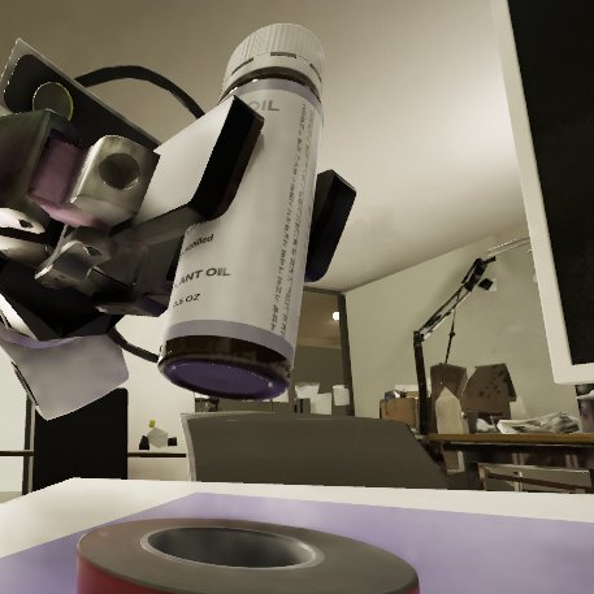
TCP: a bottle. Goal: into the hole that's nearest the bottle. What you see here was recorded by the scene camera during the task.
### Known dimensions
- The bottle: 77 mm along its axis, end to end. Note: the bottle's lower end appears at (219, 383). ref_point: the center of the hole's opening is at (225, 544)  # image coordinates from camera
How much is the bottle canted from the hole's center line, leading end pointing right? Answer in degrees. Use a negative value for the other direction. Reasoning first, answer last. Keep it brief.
Leading end at (219, 383)
50 mm back along its center line: (257, 162)
If it were straight, that would be at (211, 135)
The difference has a component of 48.1 px right
At about 5.13 px/mm, that's 48.1 / 5.13 = 9.4 mm
Its tail end leans asin(9.4 / 50) = 11° that way, so its leading end points left
So: -11

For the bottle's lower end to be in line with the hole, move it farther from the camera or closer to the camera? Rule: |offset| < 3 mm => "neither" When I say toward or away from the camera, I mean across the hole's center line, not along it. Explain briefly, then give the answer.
Leading end at (219, 383), hole at (225, 544)
Gap along the axis ≈ 27.7 mm
Pushed straight in, it lands at (224, 545)
Its miss has a component of 1.2 px closer to the camera
Scale that way ≈ 1.39 px/mm
Offset = 1.2 / 1.39 = 0.9 mm
So: neither

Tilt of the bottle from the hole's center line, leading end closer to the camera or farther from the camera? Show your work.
If it were straight, the bottle would be seen about 97° from end-on
It's seen about 107° from end-on
Its tail end leans 107 - 97 = 10° farther from the camera, so its leading end points closer to the camera
So: Closer
